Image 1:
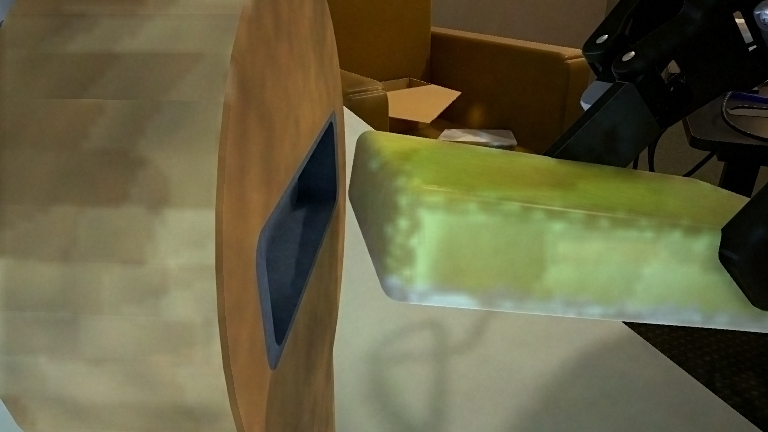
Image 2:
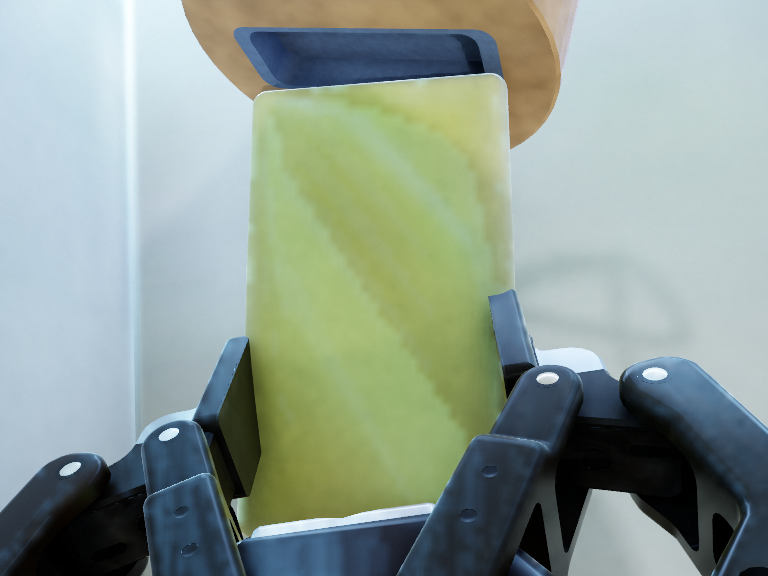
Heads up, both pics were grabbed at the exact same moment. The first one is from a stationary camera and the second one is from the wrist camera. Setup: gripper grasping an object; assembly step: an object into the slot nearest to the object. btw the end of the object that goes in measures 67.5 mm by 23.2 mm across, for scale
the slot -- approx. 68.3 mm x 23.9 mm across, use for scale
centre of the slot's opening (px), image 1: [310, 212]
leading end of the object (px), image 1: [365, 197]
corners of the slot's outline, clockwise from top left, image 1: [333, 116], [337, 197], [277, 356], [262, 239]
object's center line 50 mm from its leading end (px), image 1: [558, 220]
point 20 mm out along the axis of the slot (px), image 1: [400, 214]
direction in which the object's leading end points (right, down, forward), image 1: [-0.97, -0.11, -0.21]
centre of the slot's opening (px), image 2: [365, 62]
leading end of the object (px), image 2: [381, 96]
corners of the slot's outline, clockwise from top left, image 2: [244, 31], [475, 34], [490, 94], [279, 84]
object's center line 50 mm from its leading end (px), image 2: [381, 275]
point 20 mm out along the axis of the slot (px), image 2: [346, 121]
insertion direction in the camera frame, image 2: [0.26, -0.91, 0.31]
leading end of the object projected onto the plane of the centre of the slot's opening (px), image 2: [392, 62]
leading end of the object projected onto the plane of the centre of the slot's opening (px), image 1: [317, 196]

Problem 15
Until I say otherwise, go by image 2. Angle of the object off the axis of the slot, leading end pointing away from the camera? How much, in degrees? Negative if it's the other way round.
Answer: -4.4

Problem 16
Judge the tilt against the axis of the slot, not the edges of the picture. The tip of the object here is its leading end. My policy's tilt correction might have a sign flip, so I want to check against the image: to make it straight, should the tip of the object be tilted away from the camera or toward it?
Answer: The tip should be tilted away from the camera.

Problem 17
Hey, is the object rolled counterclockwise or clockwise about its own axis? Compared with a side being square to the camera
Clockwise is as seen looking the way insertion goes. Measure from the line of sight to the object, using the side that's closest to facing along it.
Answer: counterclockwise

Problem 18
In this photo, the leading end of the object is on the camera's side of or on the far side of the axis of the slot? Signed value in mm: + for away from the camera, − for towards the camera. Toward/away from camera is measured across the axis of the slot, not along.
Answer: -4.2

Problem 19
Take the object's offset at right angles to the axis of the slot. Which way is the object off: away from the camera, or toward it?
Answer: toward

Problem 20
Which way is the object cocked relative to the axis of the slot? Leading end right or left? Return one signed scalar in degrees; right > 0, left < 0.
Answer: -16.7

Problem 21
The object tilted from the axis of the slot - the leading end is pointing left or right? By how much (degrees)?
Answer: left, 16.7°

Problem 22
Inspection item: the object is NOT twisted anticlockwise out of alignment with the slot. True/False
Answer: True

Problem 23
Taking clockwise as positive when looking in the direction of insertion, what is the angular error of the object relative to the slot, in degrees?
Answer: 9.1°

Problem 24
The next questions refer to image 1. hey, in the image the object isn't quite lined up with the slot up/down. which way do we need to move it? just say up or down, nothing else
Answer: down
